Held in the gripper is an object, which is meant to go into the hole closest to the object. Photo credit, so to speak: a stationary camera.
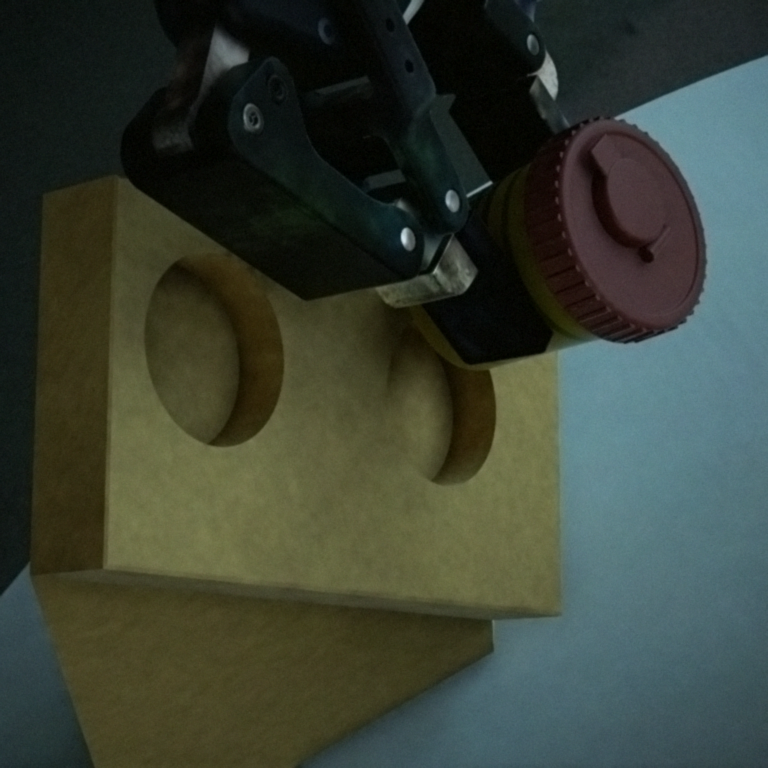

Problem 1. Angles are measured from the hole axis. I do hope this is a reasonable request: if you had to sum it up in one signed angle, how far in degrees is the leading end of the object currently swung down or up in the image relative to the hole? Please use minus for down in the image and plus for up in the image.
-8°
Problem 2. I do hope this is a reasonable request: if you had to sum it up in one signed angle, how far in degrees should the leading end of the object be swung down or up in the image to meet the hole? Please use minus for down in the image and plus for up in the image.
+8°
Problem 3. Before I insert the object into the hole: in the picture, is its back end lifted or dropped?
Lifted
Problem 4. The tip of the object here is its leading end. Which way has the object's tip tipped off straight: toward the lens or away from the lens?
Away from the lens, by 5°.
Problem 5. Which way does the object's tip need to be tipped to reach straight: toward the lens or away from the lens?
Toward the lens, by 5°.
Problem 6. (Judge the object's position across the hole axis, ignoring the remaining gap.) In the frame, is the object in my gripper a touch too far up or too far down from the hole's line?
up
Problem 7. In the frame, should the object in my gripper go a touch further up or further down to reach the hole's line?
down
